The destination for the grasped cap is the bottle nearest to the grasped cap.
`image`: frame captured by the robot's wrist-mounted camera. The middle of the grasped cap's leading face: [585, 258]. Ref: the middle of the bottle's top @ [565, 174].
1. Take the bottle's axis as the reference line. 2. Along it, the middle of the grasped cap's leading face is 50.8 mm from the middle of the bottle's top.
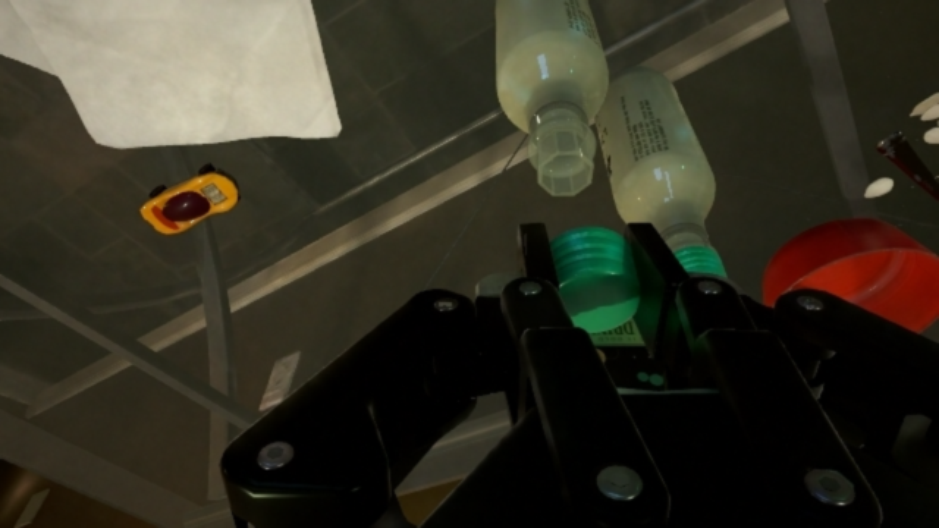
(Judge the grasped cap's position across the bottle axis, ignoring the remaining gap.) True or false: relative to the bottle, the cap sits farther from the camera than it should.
False
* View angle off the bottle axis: 35.7°
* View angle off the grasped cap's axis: 45.2°
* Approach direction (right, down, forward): [0.03, -0.69, 0.72]
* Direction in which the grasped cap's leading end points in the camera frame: [0.02, -0.71, 0.71]
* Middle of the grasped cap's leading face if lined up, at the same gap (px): [580, 276]
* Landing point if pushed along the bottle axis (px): [568, 157]
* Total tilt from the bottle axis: 1.4°
